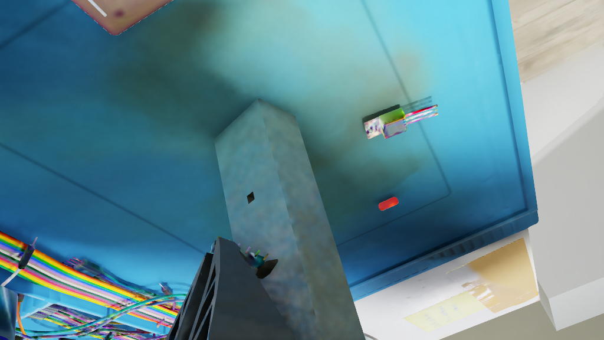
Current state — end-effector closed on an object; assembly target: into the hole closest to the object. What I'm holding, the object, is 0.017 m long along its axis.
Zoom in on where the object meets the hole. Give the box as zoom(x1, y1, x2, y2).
zoom(200, 210, 300, 310)
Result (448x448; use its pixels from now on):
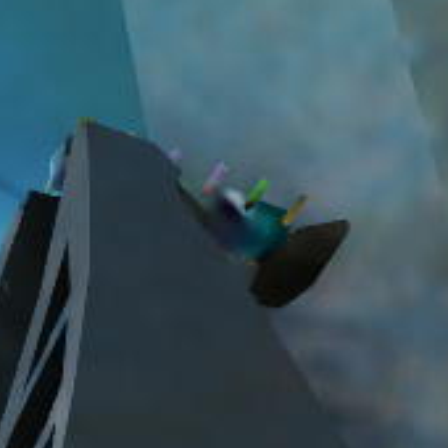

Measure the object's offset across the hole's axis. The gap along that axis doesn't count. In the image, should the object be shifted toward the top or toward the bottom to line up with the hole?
Toward the bottom

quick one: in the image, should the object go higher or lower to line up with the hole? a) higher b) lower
b

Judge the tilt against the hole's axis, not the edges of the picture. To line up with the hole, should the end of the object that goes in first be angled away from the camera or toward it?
away

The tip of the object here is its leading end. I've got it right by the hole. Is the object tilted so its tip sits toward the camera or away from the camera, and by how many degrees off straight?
Tip toward the camera, 14°

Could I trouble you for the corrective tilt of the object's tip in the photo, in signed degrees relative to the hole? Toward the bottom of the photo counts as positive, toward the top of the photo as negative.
-8°

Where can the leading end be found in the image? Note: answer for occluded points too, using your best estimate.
(289, 236)

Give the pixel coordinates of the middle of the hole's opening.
(297, 262)

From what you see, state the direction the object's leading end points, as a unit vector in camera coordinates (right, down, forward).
[0.80, 0.39, 0.46]

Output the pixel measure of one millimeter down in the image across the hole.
15.8

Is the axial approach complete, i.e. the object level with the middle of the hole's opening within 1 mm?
yes

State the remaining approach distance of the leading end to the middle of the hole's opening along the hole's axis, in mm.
1 mm

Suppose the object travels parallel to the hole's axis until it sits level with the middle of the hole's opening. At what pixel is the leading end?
(296, 238)

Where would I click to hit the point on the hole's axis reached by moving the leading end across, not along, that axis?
(290, 261)
